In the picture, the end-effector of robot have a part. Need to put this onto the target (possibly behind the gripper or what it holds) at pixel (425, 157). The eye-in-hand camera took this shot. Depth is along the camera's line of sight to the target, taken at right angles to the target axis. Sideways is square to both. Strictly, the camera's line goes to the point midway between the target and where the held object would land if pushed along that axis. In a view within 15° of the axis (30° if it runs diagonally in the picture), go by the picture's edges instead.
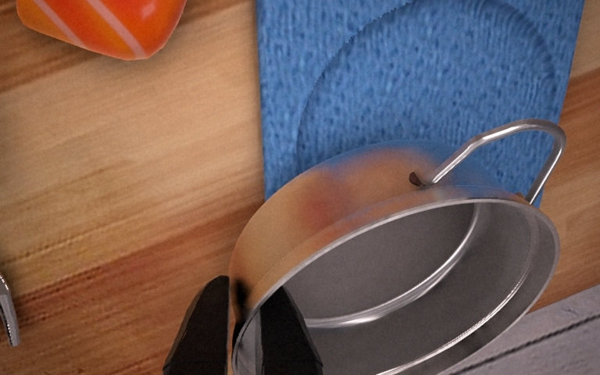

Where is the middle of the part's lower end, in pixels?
(362, 244)

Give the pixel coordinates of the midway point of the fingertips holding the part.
(243, 312)

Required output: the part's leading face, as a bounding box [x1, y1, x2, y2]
[230, 137, 483, 322]

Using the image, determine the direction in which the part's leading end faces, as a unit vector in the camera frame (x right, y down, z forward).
[-0.28, -0.66, 0.69]

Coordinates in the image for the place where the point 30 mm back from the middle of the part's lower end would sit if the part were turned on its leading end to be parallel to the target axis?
(397, 307)

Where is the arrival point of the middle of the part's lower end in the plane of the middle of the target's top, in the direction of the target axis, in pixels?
(351, 225)

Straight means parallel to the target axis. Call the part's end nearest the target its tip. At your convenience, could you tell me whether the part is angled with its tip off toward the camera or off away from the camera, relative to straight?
Toward

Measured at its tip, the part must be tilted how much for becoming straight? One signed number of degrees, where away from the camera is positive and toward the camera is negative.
+11.5°

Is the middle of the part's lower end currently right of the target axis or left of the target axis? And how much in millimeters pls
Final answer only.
left, 34 mm

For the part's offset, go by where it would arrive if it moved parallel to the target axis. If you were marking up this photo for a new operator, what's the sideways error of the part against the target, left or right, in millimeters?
Left, 34 mm

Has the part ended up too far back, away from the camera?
Yes
